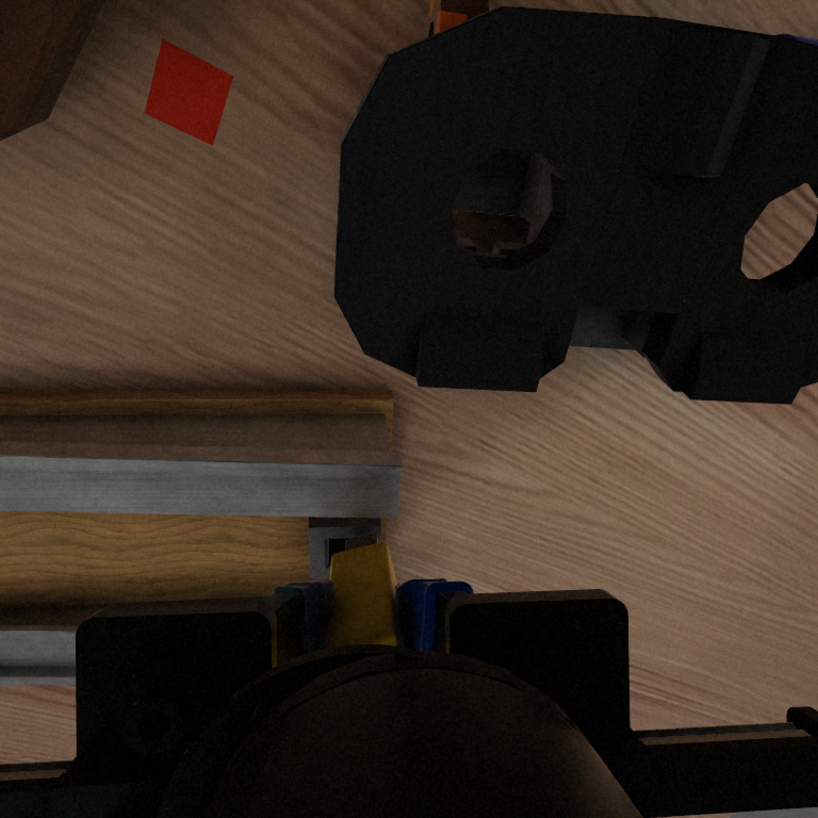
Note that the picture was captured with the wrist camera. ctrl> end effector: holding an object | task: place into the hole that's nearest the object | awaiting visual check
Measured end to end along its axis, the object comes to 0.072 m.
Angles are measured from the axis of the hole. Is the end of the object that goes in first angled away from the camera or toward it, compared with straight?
away

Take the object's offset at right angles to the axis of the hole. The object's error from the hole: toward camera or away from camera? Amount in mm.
Toward camera, 7.4 mm.

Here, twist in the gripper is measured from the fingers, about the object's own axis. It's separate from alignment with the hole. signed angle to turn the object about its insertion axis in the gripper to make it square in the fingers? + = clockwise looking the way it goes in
+12°

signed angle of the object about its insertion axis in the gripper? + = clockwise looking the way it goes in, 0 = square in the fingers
-12°

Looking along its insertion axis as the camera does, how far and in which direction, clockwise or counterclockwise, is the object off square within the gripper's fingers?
It's 12° counterclockwise off square in the fingers.

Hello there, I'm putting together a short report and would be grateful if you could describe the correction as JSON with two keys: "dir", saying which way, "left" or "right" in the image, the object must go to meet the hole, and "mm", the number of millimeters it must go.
{"dir": "left", "mm": 7.5}

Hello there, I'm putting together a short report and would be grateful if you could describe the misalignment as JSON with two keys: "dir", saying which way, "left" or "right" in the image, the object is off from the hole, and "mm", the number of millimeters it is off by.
{"dir": "right", "mm": 7.5}

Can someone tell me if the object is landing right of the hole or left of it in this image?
It's landing right of it.

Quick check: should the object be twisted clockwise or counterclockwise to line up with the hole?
clockwise

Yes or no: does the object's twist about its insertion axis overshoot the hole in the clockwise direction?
No

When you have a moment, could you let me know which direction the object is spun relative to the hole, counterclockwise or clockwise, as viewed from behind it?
Counterclockwise
